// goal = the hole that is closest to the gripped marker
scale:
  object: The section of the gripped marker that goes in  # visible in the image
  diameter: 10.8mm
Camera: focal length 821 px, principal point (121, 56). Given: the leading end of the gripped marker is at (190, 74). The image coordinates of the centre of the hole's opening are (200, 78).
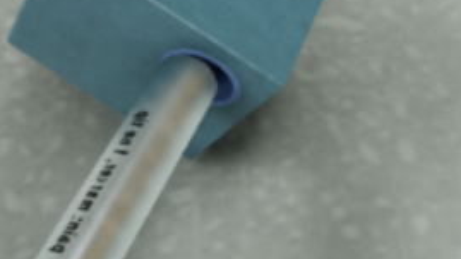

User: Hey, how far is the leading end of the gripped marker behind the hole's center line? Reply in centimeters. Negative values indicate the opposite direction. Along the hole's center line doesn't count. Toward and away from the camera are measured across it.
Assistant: -0.27

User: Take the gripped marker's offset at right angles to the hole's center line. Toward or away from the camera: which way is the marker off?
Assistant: Toward the camera

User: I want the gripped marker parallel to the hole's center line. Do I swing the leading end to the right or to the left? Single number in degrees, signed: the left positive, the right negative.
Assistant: 2

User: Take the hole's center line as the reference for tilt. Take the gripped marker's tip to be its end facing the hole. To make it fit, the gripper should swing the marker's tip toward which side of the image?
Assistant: Left

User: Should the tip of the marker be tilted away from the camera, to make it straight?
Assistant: No

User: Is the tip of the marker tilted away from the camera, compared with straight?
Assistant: Yes
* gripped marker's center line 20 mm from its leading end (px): (141, 157)
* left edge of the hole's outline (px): (168, 61)
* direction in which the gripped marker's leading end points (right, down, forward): [0.45, -0.65, 0.62]
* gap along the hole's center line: 0.19 cm
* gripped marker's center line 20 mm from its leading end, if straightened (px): (142, 166)
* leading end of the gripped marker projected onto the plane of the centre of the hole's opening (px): (195, 66)
